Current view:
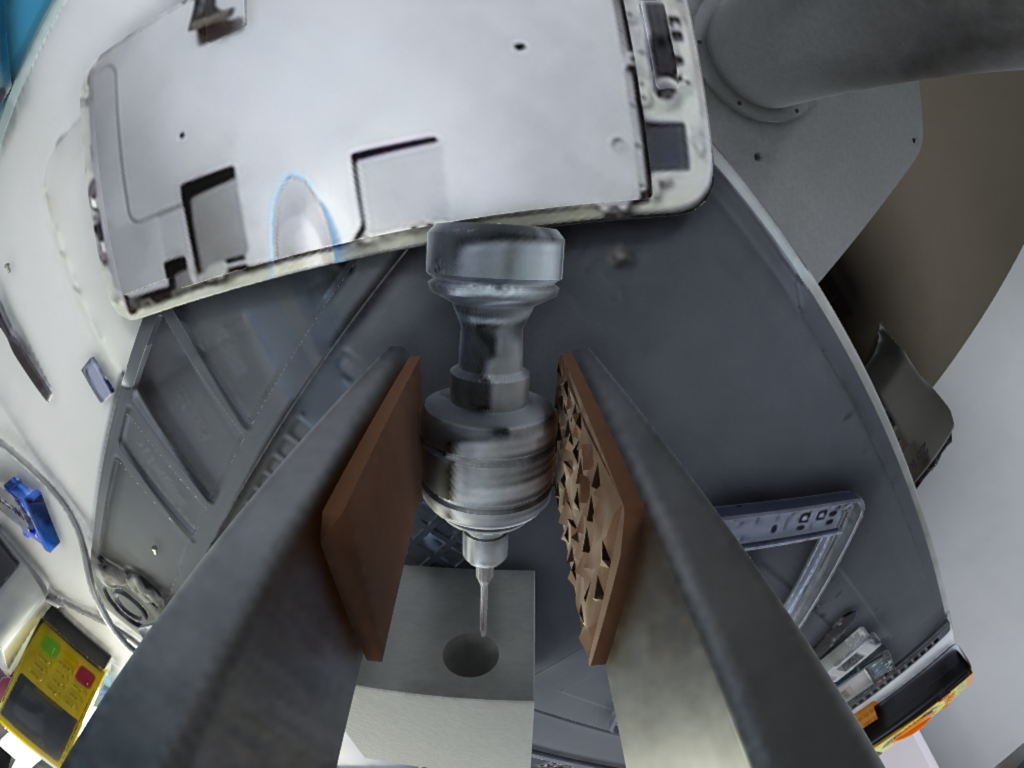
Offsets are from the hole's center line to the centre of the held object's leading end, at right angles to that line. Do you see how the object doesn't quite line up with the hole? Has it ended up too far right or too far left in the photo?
It's ended up too far right.
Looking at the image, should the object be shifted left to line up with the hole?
Yes
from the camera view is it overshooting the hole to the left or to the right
to the right
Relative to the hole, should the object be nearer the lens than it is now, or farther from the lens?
Nearer
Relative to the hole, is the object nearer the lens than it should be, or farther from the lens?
Farther
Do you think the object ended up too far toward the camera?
No
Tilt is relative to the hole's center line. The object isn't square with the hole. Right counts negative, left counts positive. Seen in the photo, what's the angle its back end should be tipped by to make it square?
4°
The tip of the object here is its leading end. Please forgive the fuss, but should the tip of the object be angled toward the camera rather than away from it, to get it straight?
No
